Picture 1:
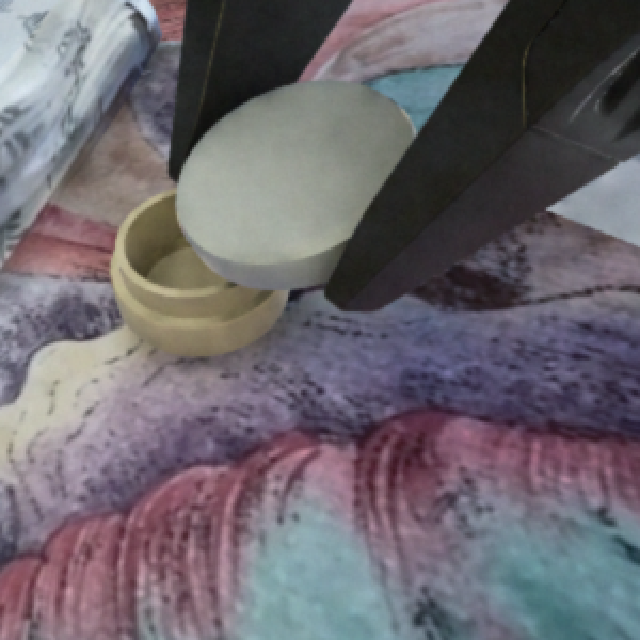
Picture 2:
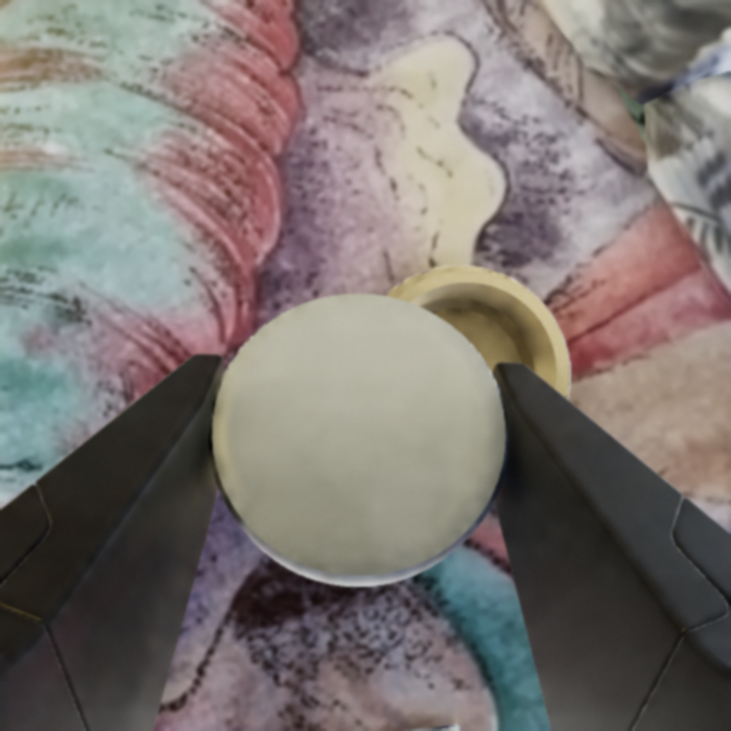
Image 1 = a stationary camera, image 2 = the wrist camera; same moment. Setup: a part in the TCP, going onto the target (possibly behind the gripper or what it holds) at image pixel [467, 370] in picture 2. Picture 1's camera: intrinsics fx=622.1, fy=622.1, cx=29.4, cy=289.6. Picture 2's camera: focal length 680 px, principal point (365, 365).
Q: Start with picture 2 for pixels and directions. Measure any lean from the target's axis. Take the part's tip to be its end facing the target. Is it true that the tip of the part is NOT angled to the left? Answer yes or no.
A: no

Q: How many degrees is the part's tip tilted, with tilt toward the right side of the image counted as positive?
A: -2°

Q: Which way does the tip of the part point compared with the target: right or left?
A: Left

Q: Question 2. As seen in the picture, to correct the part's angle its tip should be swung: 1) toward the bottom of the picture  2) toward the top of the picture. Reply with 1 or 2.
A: 2

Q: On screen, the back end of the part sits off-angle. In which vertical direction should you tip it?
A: Down

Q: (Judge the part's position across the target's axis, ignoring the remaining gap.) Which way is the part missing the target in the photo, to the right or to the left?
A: It's missing it to the left.

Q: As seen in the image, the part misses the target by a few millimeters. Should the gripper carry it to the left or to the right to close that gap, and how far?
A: To the right, 17.8 mm

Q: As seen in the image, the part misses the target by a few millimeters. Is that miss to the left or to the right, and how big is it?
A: To the left, 17.8 mm

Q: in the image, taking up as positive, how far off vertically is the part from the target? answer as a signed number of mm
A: -10.9 mm

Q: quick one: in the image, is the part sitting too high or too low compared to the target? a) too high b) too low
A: b
